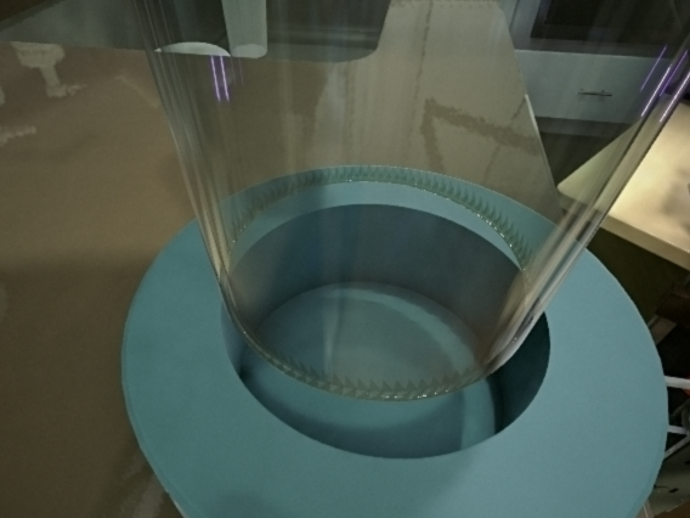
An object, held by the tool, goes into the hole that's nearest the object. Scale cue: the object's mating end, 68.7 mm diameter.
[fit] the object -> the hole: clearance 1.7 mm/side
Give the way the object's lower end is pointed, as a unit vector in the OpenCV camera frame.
[0.02, 0.71, 0.71]
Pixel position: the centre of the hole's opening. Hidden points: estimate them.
(379, 299)
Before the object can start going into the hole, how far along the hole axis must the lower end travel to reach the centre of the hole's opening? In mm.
9.3 mm
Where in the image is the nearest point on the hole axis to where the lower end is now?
(384, 270)
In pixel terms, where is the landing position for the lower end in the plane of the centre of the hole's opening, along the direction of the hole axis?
(368, 293)
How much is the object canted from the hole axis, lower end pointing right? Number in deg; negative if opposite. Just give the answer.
0
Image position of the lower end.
(372, 264)
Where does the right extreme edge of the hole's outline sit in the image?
(548, 324)
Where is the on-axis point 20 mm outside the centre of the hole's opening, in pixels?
(390, 232)
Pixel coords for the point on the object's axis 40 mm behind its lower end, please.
(394, 78)
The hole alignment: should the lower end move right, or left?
Right
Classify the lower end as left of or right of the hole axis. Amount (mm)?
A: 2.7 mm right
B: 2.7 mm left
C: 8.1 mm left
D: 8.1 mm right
B
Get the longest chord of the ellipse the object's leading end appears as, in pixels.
315 px
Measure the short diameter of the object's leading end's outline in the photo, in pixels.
222 px
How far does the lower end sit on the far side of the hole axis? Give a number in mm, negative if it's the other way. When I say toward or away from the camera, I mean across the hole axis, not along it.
1.4
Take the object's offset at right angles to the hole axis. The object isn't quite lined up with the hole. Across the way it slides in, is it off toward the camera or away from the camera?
away
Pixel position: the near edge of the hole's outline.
(360, 454)
